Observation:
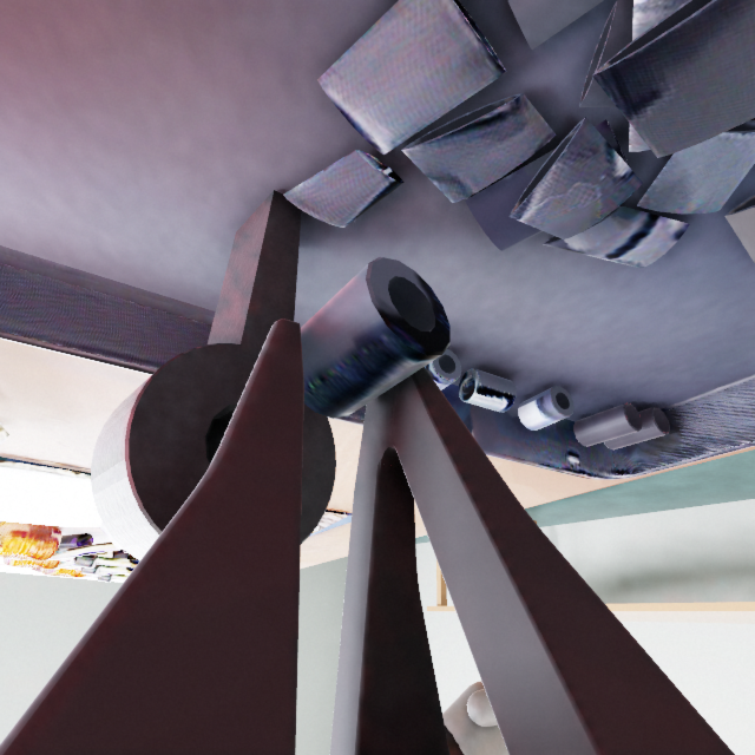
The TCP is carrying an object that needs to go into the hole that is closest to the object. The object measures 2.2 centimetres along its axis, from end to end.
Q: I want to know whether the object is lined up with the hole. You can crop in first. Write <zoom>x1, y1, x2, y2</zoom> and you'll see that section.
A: <zoom>80, 140, 530, 590</zoom>
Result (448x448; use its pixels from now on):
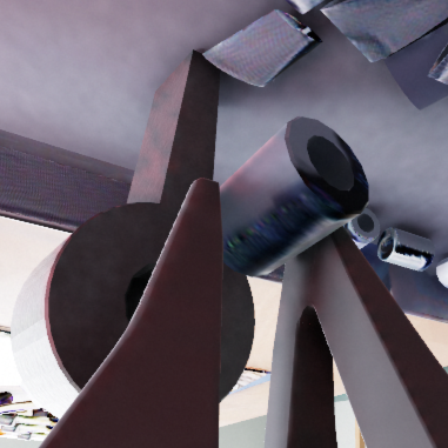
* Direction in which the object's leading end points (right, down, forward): [-0.64, 0.46, 0.62]
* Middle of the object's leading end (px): (241, 234)
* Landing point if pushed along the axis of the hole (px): (153, 281)
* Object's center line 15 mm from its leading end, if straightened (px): (302, 200)
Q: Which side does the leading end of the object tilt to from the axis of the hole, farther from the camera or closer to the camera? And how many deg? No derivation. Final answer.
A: 3° closer
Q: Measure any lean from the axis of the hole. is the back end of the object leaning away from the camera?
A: yes
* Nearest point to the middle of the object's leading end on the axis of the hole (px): (259, 265)
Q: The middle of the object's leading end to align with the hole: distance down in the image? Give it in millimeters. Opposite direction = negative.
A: 6.1
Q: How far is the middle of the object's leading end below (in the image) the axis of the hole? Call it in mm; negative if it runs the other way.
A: -6.1
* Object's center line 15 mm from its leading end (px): (298, 187)
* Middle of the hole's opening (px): (168, 305)
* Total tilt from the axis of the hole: 9°
